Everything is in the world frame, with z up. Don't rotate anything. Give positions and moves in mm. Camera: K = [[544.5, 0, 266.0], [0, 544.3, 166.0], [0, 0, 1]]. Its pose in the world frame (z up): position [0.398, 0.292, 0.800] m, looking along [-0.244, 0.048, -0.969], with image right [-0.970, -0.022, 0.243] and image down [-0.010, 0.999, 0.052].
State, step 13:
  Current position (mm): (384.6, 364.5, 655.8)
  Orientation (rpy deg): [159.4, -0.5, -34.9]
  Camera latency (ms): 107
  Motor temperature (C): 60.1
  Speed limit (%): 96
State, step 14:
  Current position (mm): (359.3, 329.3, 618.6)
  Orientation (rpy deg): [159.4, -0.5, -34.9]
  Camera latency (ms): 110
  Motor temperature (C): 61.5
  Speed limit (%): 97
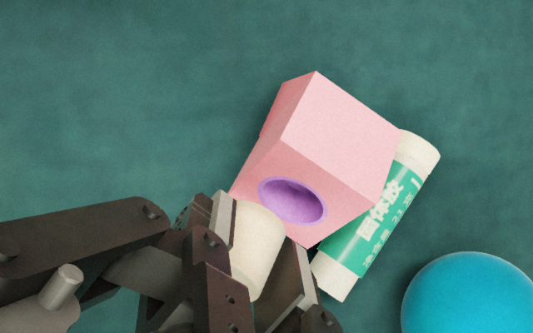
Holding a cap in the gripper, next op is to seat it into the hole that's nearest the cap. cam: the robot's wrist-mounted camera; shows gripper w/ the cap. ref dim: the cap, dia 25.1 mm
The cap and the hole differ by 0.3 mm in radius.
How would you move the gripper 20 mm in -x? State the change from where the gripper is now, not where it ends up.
(-20.0, 0.0, 0.0)
